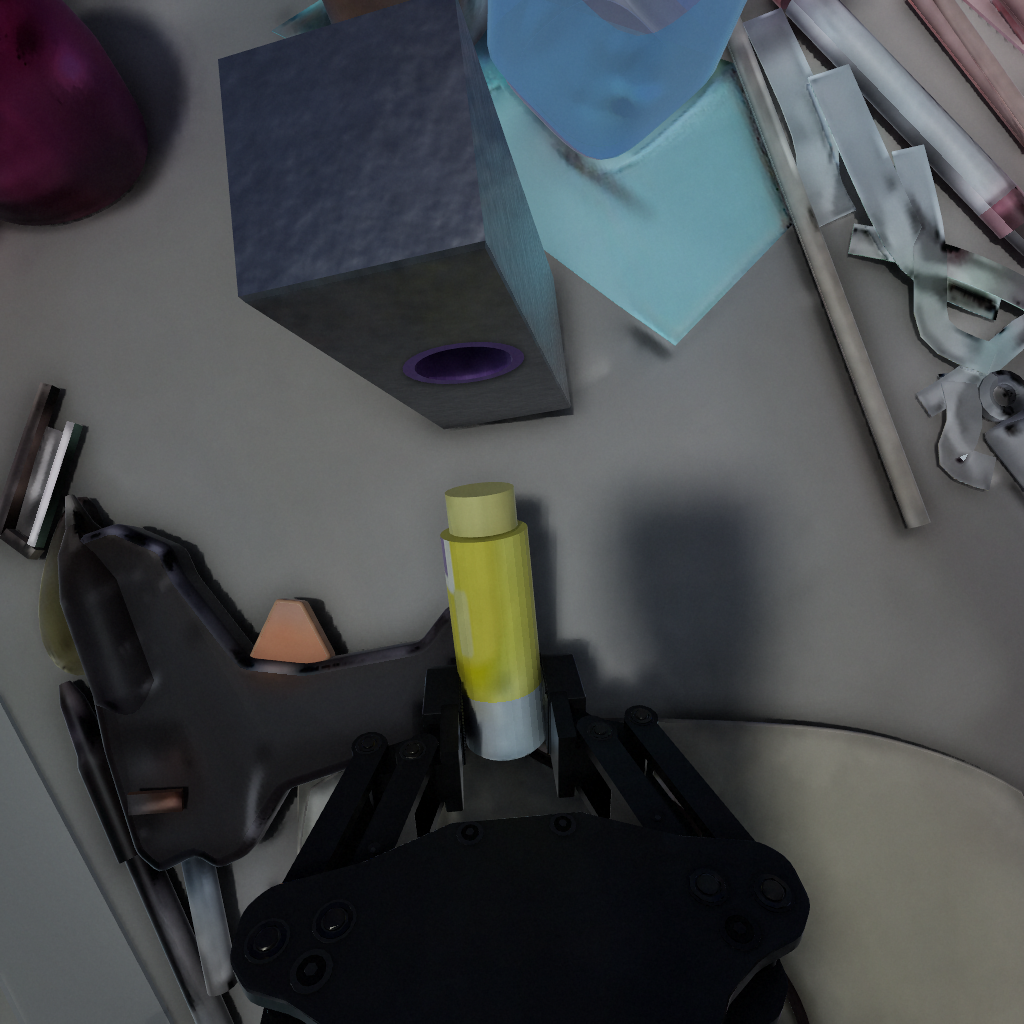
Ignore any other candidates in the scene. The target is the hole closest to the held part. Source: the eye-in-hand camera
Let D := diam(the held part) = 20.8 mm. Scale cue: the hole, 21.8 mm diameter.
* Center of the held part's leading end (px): [479, 489]
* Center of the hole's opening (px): [463, 364]
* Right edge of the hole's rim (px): [512, 359]
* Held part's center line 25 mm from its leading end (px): [490, 589]
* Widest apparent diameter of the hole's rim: 98 px
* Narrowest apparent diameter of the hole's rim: 32 px
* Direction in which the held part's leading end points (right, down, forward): [-0.10, -0.97, -0.23]
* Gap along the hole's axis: 26 mm
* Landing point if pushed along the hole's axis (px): [466, 379]
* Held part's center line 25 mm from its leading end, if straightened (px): [491, 596]
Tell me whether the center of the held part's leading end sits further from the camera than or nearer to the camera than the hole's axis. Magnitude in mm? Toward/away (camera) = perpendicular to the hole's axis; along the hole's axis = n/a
11 mm further
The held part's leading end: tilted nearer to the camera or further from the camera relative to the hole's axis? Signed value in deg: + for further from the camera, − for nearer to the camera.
-19
